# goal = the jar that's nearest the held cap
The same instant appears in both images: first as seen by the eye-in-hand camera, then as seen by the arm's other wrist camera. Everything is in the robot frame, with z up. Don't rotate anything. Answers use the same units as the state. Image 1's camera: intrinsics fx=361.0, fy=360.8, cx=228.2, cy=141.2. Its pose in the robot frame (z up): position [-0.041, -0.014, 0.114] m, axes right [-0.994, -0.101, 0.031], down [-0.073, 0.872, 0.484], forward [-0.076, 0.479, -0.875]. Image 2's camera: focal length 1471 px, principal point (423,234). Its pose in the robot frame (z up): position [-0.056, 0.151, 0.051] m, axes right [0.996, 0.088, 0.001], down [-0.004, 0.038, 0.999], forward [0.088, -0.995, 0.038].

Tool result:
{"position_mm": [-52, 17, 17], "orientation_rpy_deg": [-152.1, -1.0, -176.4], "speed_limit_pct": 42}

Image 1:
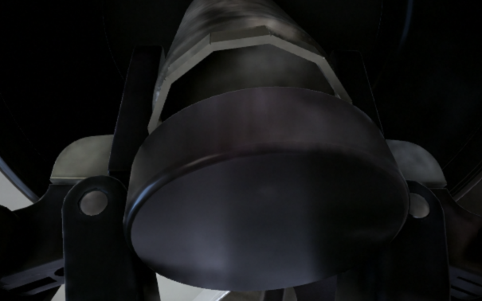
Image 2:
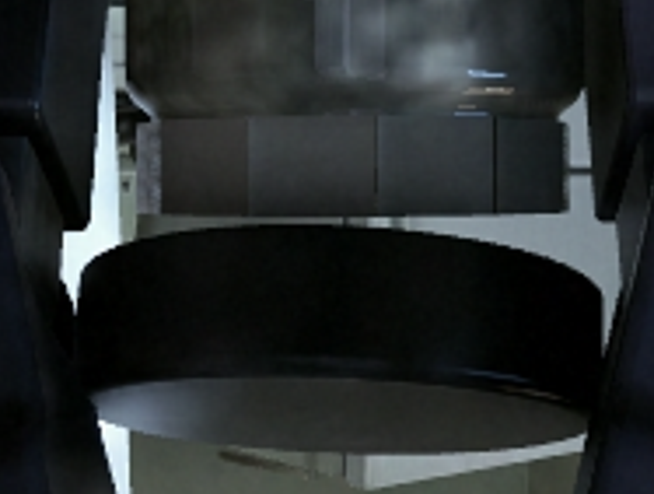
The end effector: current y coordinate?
17 mm
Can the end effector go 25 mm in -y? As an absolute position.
[-52, -8, 17]
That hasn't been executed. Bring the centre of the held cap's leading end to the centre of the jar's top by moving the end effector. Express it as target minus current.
[1, -5, -7]
